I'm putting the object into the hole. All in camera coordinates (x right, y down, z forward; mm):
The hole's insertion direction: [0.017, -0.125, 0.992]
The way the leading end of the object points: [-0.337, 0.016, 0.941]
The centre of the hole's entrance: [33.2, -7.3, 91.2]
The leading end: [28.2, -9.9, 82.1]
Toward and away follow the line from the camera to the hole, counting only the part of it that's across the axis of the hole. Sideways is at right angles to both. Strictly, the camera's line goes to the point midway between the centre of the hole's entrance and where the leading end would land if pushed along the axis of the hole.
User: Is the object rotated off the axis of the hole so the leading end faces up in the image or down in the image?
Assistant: down
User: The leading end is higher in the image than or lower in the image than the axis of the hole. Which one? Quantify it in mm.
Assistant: higher, 3.3 mm
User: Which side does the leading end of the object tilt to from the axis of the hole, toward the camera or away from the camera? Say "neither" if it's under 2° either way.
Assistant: toward
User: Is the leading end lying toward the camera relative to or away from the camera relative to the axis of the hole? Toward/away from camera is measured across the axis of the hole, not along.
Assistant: toward
